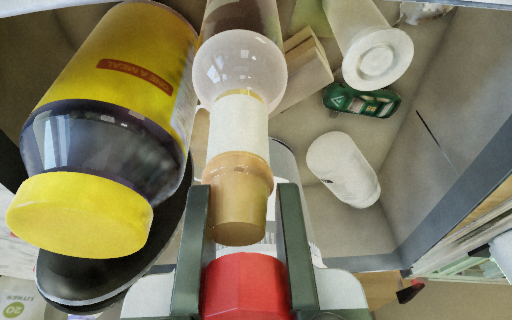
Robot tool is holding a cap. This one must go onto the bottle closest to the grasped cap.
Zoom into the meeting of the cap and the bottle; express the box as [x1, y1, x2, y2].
[160, 170, 310, 320]
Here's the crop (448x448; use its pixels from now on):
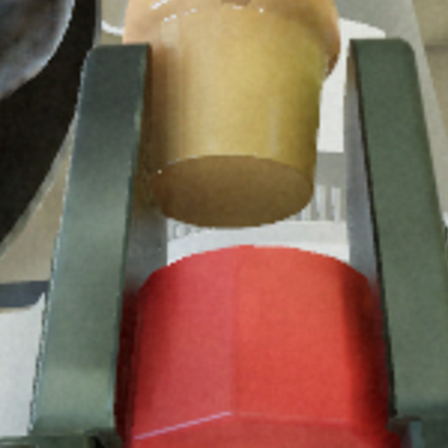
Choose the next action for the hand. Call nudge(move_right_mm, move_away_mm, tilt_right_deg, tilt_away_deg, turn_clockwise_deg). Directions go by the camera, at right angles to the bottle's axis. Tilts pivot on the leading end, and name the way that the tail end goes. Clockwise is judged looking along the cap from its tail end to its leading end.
nudge(-2.9, -0.3, 0, 8, 0)
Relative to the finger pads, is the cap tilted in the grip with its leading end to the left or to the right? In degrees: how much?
0 degrees
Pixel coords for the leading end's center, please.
(256, 307)
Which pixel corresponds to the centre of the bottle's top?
(228, 195)
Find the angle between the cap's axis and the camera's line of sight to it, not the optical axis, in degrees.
63 degrees
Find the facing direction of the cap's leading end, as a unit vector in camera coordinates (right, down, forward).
[-0.03, -0.66, 0.75]
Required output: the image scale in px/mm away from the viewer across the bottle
4.1
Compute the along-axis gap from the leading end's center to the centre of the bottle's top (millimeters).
11.6 mm
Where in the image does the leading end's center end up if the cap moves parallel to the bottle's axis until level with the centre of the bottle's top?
(256, 196)
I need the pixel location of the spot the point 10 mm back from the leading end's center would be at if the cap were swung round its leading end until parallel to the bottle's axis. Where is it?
(256, 421)
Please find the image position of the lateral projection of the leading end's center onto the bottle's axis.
(226, 306)
